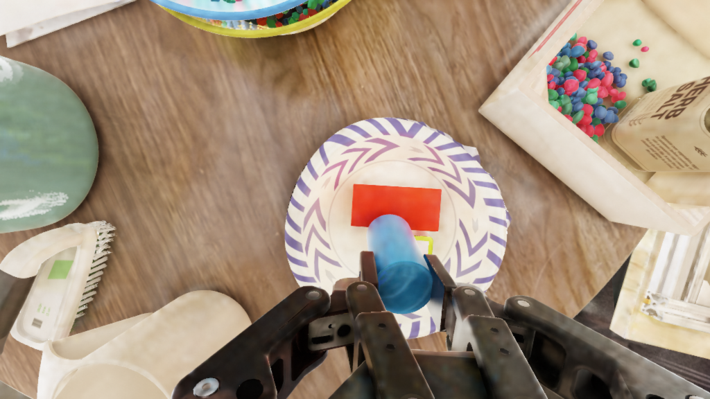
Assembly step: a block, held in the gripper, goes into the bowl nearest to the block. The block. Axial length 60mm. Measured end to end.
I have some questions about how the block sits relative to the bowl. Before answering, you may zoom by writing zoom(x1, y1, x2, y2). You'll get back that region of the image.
zoom(220, 69, 550, 399)
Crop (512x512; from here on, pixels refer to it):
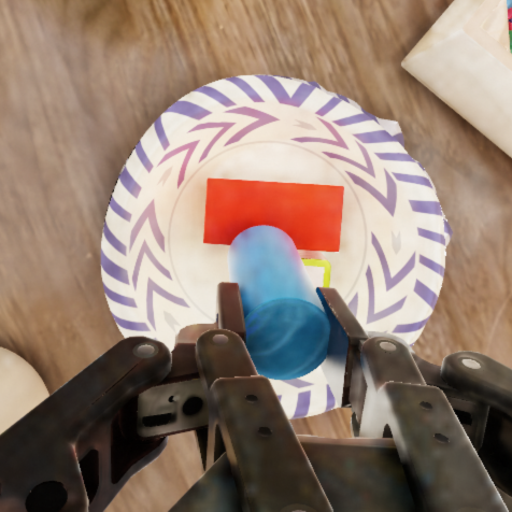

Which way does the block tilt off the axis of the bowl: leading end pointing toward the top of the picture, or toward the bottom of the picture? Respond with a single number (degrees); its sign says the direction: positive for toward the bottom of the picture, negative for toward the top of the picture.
-14

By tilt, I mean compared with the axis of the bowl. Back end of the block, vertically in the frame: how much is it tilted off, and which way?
14°, down

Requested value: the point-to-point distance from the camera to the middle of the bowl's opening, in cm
21.1 cm

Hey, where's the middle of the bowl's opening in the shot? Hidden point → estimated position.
[267, 254]

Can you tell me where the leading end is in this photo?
[262, 257]

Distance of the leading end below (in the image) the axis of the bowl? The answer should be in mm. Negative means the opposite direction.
+0.4

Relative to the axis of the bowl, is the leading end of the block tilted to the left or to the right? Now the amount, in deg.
Left, 3°

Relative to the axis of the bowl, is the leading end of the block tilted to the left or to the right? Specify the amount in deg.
Left, 3°

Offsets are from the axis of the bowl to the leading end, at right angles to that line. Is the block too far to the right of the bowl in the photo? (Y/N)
N

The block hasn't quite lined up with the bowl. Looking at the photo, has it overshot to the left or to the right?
It has overshot to the left.
